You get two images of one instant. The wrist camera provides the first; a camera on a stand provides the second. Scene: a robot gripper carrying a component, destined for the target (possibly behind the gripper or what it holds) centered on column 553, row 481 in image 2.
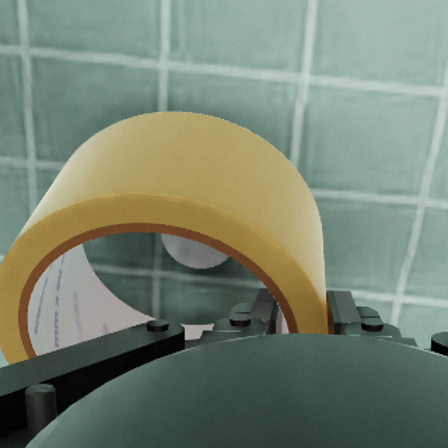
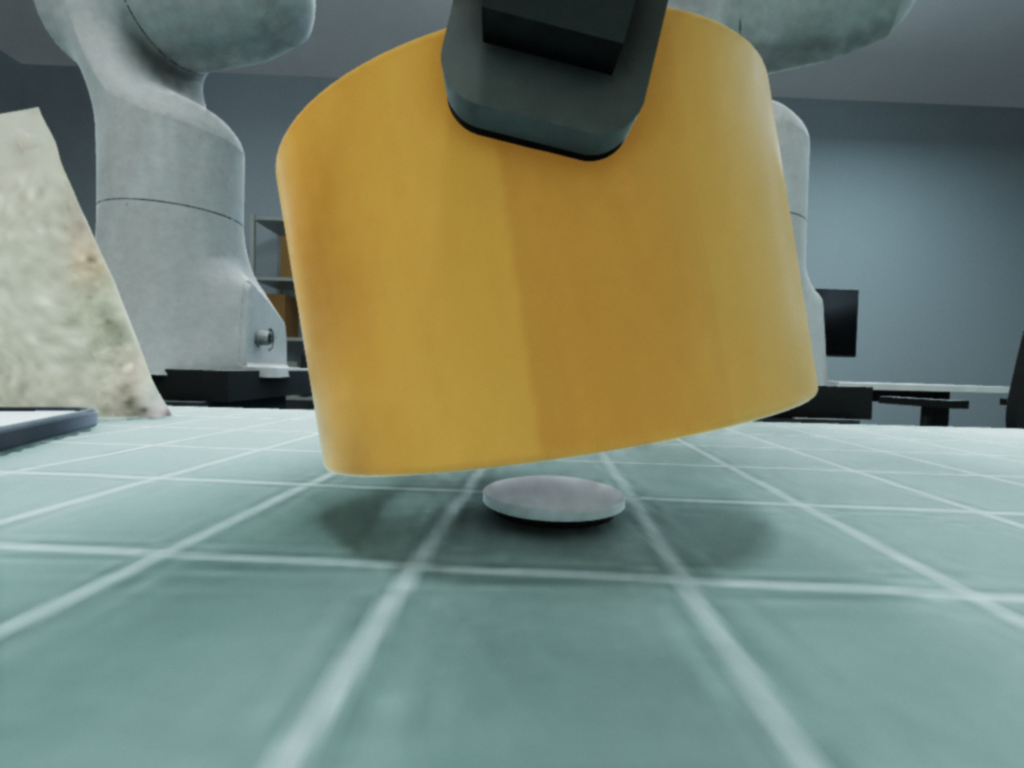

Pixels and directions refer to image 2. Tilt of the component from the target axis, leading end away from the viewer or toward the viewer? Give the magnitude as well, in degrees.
0°
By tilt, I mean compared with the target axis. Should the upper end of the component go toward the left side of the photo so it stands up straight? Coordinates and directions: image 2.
No
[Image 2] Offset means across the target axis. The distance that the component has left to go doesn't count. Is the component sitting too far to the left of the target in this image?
No
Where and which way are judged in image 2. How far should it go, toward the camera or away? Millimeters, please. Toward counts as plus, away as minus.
+4 mm
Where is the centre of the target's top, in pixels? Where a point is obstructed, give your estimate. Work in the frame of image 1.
(198, 235)
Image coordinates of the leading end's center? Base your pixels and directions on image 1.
(185, 242)
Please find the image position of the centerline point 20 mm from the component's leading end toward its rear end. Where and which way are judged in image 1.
(176, 275)
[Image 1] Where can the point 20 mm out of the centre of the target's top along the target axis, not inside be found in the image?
(192, 256)
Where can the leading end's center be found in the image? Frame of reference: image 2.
(560, 423)
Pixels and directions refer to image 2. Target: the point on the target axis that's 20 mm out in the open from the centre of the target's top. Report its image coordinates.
(555, 383)
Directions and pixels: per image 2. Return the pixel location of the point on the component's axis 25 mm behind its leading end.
(541, 306)
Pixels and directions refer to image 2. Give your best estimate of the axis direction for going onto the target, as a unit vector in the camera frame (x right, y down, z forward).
[-0.03, 1.00, 0.03]
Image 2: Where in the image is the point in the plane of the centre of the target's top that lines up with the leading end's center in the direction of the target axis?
(559, 478)
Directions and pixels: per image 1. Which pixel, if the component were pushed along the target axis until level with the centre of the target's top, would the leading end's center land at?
(188, 230)
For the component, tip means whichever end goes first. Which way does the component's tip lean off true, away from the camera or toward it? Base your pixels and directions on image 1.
Toward
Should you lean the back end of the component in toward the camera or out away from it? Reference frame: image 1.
toward
